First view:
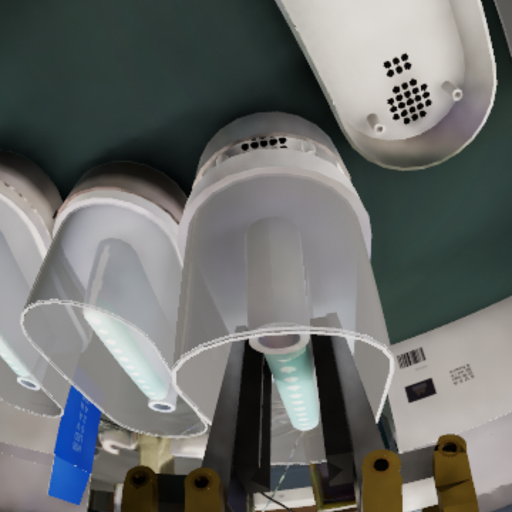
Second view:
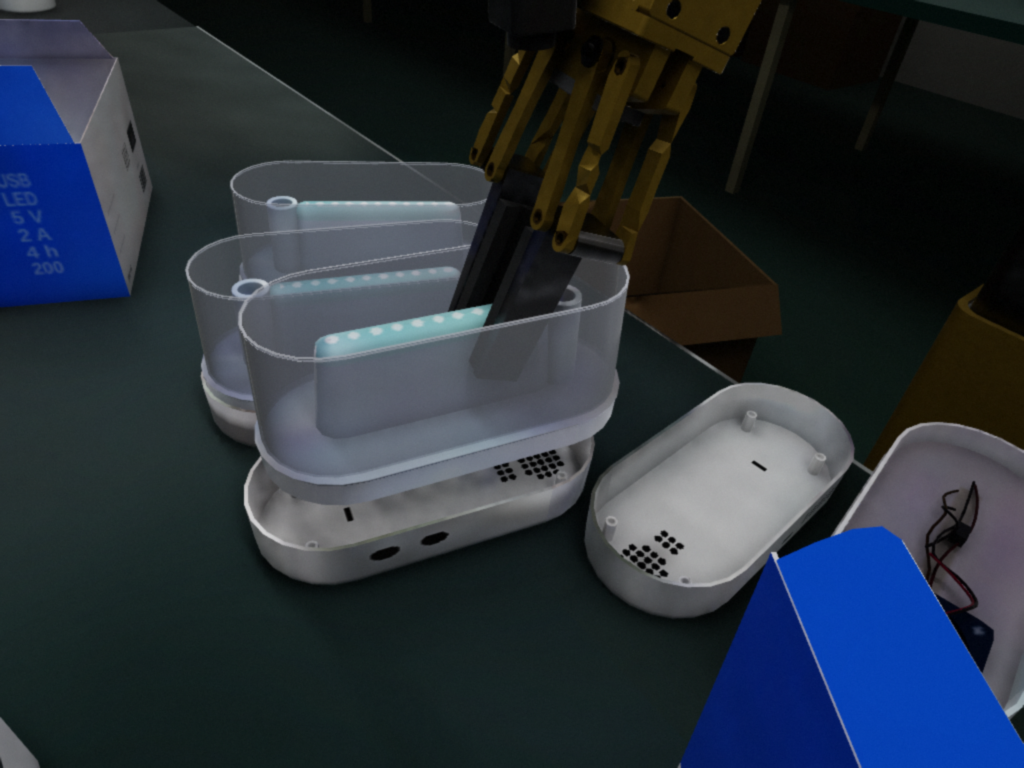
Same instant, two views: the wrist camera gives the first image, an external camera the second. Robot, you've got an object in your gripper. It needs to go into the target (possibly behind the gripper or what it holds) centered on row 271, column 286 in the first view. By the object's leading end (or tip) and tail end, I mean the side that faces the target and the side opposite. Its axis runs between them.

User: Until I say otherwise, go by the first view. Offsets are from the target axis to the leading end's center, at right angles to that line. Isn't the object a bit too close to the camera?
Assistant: Yes
